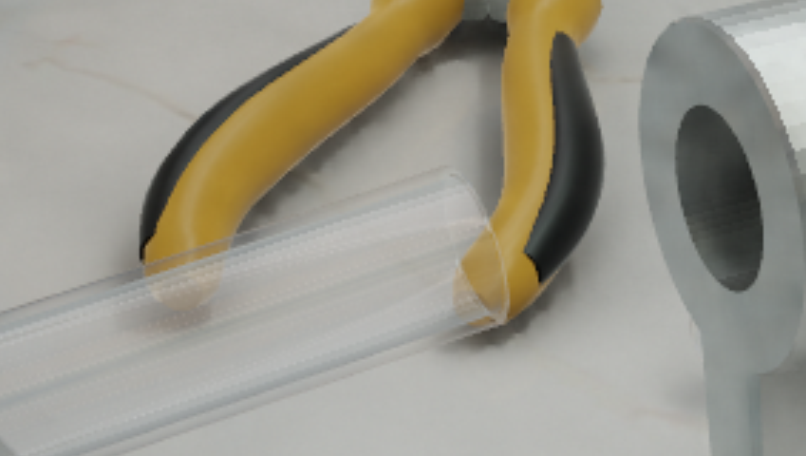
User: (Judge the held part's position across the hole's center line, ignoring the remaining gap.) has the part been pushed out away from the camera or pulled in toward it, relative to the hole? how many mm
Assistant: pushed out away from the camera, 5.2 mm
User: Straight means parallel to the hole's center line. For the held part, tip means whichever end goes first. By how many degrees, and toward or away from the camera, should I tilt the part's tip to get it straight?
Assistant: 4 degrees, away from the camera.
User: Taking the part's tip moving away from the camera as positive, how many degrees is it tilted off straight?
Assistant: -4°
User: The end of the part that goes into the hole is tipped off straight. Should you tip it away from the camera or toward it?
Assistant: away
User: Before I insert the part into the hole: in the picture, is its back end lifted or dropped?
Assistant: Dropped
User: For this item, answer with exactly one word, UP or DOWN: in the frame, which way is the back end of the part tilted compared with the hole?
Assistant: DOWN
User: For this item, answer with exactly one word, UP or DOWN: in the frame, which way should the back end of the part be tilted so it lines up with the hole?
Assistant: UP
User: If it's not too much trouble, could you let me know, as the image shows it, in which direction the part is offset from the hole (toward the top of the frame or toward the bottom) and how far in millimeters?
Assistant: Toward the top of the frame, 1.1 mm
